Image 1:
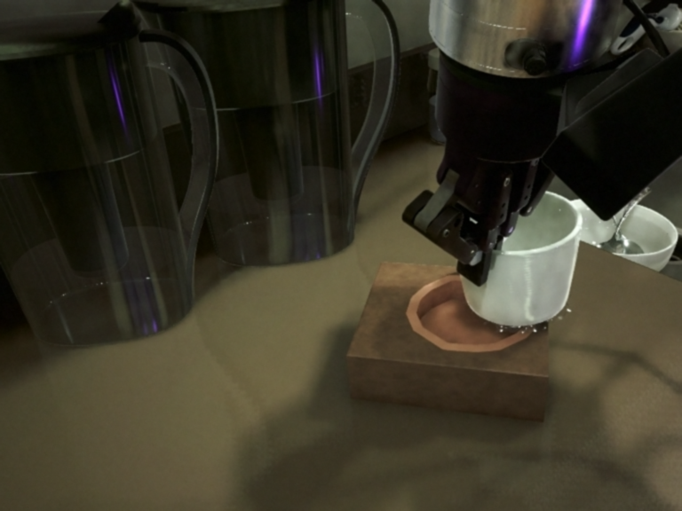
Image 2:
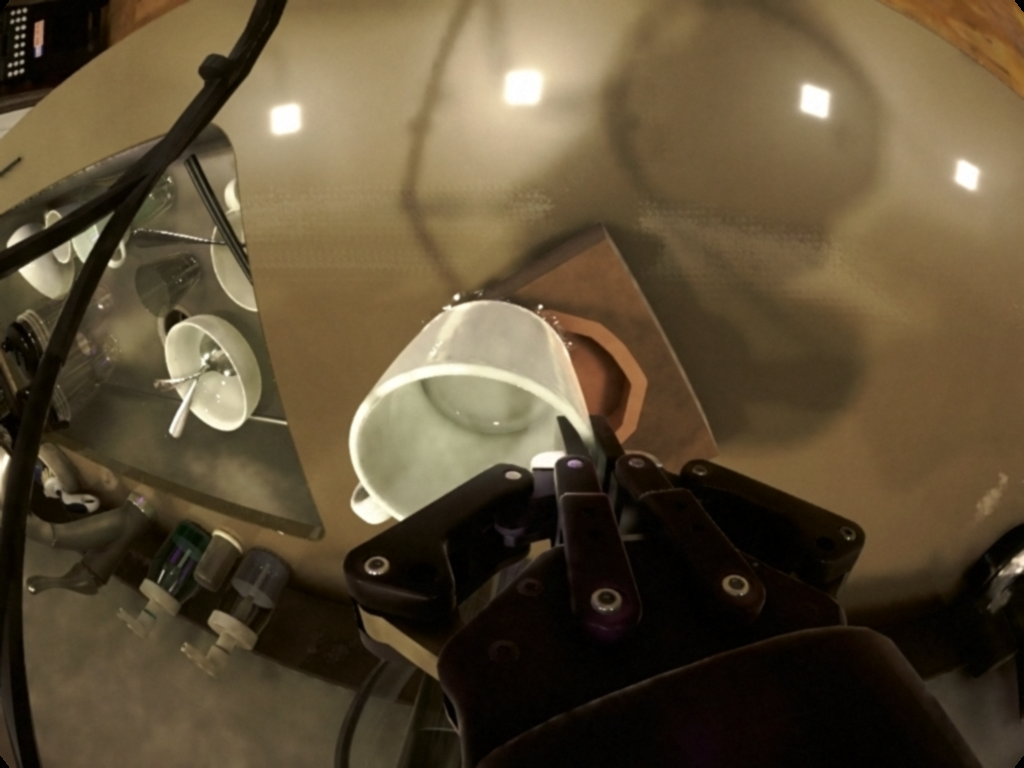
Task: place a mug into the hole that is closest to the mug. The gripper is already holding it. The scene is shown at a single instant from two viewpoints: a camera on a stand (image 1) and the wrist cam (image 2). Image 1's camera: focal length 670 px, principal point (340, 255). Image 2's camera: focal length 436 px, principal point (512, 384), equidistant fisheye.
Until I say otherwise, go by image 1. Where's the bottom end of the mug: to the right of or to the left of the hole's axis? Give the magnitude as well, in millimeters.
32.6 mm right
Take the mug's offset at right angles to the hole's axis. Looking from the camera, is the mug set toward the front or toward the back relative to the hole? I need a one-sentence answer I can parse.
It is set toward the back.
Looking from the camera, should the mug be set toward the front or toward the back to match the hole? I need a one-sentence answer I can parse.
It should be set toward the front.
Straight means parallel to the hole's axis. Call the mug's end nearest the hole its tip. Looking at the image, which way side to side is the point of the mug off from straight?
Right
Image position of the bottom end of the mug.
(515, 299)
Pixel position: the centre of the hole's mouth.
(469, 310)
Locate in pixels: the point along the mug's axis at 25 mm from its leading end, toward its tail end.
(514, 271)
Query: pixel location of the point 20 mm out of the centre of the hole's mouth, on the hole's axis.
(470, 288)
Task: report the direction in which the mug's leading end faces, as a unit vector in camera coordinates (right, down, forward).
[0.15, 0.83, 0.53]
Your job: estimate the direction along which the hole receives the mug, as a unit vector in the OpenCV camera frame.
[0.08, 0.85, 0.53]
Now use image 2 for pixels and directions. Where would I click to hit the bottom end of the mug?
(492, 368)
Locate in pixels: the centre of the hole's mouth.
(549, 400)
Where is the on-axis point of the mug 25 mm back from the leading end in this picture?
(486, 399)
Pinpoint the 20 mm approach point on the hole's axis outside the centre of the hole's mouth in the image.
(547, 424)
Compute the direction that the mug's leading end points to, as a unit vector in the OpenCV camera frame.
[0.07, -0.56, 0.83]
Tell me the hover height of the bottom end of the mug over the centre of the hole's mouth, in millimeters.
6.0
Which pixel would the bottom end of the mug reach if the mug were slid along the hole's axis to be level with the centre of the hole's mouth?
(494, 362)
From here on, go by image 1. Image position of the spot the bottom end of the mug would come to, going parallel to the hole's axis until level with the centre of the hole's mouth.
(514, 305)
